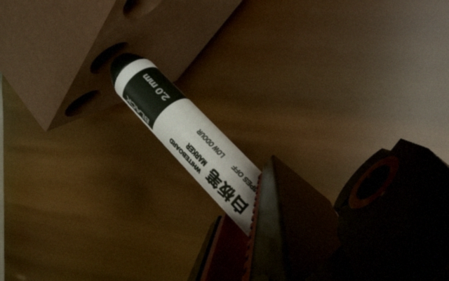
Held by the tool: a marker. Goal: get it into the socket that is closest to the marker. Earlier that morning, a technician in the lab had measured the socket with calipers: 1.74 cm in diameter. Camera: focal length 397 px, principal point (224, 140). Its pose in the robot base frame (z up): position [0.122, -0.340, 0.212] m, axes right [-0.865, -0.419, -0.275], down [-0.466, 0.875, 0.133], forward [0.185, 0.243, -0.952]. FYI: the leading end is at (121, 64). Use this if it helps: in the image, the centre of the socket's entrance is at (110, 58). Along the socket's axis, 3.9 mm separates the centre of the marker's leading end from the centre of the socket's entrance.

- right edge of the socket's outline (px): (130, 44)
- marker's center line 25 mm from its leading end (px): (163, 108)
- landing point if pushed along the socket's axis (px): (115, 55)
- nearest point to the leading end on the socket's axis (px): (117, 66)
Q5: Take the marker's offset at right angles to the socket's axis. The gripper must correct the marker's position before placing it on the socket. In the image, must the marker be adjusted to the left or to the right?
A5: To the left
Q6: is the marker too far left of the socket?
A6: no
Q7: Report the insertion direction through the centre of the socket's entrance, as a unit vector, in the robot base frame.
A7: [0.91, -0.42, 0.00]
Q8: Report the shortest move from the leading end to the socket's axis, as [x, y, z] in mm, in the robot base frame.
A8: [0.7, 1.5, 0.9]
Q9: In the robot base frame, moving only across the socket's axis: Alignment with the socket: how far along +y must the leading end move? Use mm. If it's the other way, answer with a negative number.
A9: 1.5
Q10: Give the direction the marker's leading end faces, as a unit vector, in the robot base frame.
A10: [0.95, -0.23, -0.21]
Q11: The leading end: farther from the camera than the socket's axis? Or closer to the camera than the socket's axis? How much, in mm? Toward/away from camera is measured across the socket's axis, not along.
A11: 0.2 mm farther
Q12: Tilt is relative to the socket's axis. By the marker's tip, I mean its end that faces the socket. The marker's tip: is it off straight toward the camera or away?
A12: Away, by 16°.
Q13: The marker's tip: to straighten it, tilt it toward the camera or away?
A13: Toward, by 16°.
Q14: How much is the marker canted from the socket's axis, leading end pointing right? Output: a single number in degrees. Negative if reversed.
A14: -5
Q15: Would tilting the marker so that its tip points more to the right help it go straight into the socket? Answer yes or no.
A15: yes
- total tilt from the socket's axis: 16°
